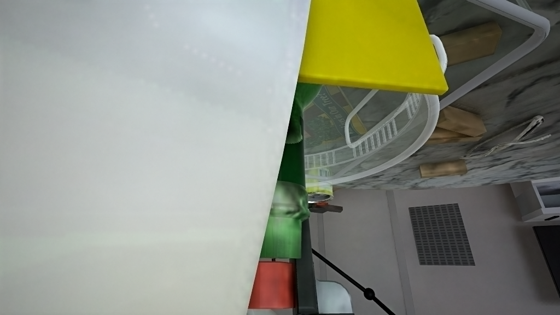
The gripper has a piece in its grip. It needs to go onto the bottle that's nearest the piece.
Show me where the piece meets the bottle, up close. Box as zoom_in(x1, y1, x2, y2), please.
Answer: zoom_in(220, 195, 340, 315)
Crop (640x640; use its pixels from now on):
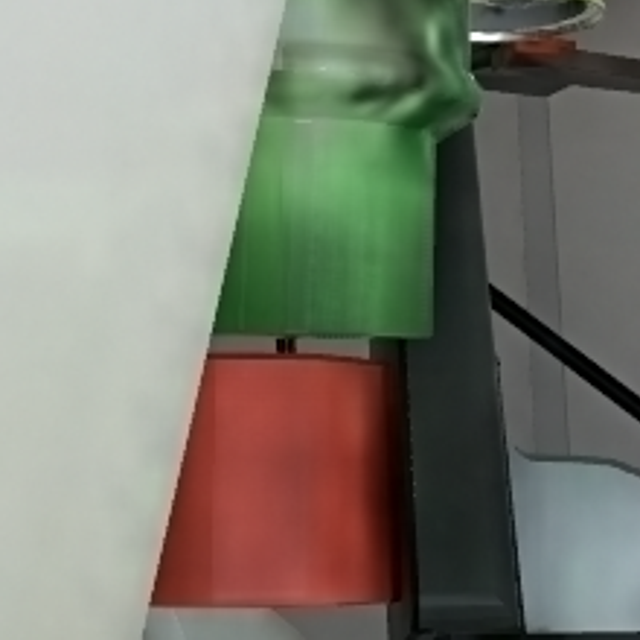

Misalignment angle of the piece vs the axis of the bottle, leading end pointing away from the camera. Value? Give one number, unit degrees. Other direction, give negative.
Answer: 6.4

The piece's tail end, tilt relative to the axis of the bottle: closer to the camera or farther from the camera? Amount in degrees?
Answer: 6.4° closer

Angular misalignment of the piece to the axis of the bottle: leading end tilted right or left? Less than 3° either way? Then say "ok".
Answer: ok

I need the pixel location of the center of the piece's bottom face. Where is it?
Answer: (246, 370)

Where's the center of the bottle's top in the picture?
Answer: (284, 337)

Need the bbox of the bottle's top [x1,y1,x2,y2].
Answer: [136, 334, 432, 339]

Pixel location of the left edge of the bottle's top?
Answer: (134, 335)

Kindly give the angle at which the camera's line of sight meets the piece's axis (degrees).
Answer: 84.2

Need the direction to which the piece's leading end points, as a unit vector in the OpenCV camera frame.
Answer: [-0.01, -0.87, 0.49]

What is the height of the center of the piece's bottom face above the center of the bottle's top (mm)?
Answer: 2.2

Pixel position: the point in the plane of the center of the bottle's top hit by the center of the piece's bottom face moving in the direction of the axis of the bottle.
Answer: (247, 338)
